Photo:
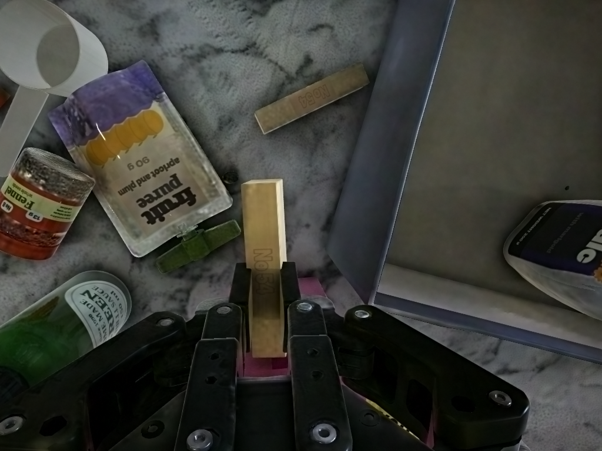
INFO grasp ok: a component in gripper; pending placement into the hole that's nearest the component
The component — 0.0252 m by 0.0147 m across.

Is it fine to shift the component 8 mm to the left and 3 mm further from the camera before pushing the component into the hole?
Not yet. That move goes the wrong way. Twist the component 9° anticlockwise, as seen from its tail end. Move the component 8 mm to the right and 3 mm further from the camera. Then guide it straight in.
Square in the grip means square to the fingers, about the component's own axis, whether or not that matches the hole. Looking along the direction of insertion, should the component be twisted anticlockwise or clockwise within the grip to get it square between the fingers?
anticlockwise
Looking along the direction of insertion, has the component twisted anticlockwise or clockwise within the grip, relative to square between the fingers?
clockwise
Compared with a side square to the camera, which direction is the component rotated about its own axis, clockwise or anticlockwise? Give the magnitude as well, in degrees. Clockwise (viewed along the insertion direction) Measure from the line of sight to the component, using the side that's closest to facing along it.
8° clockwise
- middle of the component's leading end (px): (272, 344)
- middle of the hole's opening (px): (290, 352)
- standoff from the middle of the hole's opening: 6 mm
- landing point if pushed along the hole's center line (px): (273, 356)
